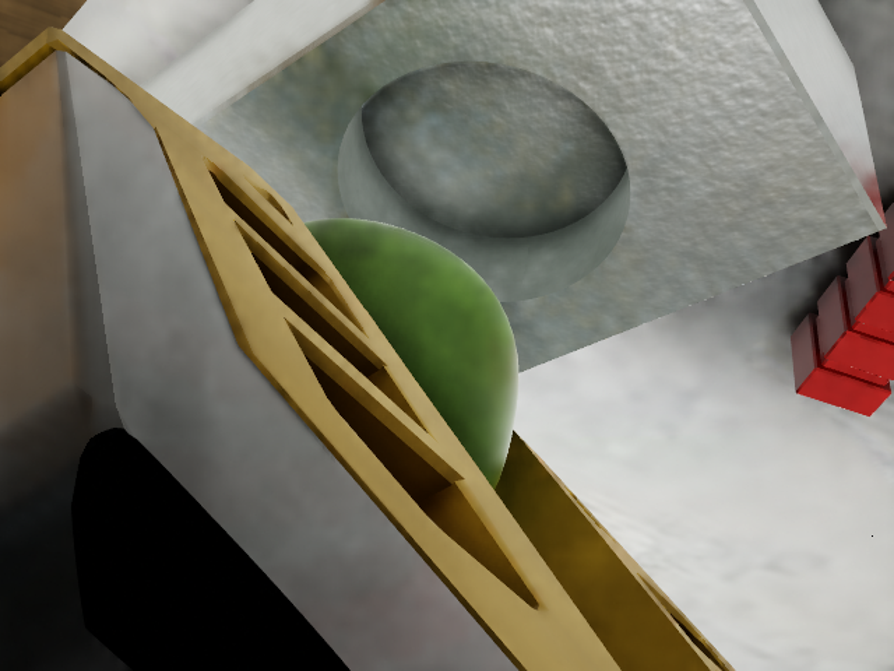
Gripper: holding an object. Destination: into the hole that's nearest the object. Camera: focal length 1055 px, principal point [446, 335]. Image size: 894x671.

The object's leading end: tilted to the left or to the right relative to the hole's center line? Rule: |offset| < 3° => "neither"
neither

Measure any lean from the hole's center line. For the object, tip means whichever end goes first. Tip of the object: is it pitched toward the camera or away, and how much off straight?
Toward, 7°

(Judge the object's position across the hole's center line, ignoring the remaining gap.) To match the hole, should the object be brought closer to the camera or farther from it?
Farther

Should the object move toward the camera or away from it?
away

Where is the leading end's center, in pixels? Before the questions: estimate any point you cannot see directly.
[376, 309]

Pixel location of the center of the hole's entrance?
[481, 193]

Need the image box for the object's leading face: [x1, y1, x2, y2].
[243, 207, 513, 393]

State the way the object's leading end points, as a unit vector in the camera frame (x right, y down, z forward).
[0.20, -0.77, 0.61]

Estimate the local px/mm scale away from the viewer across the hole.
7.5

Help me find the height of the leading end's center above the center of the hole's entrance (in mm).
22

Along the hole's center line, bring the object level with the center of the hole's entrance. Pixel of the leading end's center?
[419, 170]
